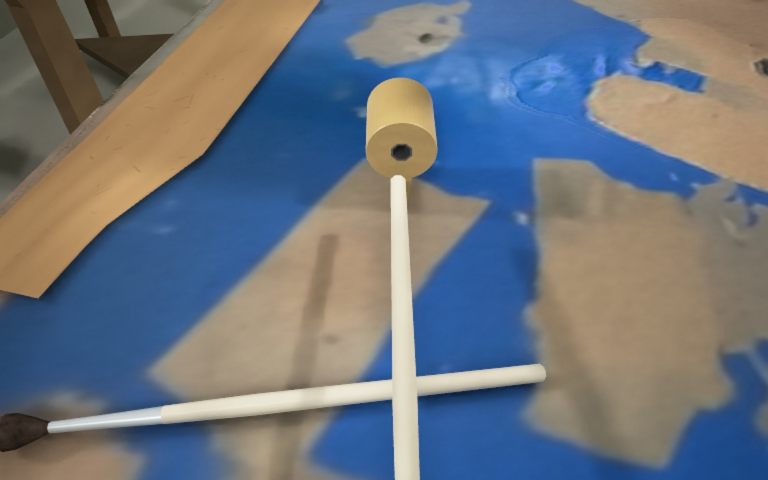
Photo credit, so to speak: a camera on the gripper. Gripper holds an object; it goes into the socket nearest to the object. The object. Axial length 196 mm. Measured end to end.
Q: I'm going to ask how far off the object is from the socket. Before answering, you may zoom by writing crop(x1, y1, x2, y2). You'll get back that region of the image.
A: crop(340, 130, 460, 250)
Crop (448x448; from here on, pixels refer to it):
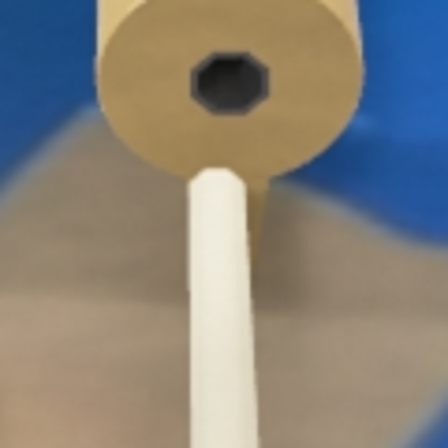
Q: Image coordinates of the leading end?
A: (216, 187)
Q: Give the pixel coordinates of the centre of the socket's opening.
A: (229, 83)
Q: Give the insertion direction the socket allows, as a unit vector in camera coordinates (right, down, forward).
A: [0.00, -0.73, 0.69]
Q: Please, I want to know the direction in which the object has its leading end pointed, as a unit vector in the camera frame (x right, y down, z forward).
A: [0.00, -0.66, 0.75]
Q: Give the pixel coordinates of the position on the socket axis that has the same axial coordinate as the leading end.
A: (233, 189)
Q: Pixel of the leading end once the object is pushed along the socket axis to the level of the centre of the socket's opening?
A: (213, 81)
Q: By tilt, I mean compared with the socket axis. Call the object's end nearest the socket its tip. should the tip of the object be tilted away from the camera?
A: no
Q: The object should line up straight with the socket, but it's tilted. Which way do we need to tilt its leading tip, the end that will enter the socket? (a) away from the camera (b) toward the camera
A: b
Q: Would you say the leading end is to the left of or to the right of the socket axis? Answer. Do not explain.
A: Left
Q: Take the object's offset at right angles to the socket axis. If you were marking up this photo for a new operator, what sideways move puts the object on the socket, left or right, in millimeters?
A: Right, 1.9 mm
